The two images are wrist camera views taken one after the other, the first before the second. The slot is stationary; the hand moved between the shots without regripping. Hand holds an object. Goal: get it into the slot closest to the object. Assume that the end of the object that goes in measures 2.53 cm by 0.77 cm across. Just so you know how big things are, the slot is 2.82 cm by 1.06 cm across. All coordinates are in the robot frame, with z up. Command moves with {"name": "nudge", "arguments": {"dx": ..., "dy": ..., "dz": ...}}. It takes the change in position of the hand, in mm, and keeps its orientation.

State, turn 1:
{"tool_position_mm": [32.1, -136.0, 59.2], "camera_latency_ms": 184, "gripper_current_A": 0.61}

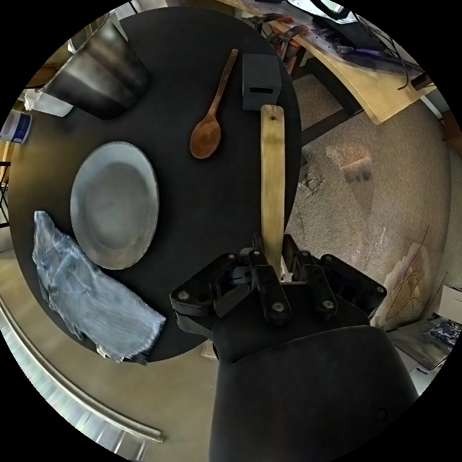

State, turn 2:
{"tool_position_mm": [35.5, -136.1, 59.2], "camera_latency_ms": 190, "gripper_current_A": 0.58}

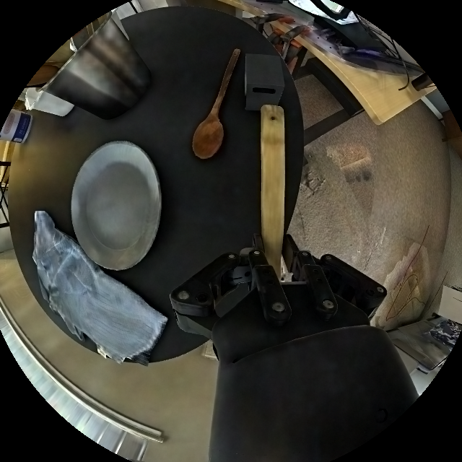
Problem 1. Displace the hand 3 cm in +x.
{"name": "nudge", "arguments": {"dx": 30.0, "dy": 0.0, "dz": 0.0}}
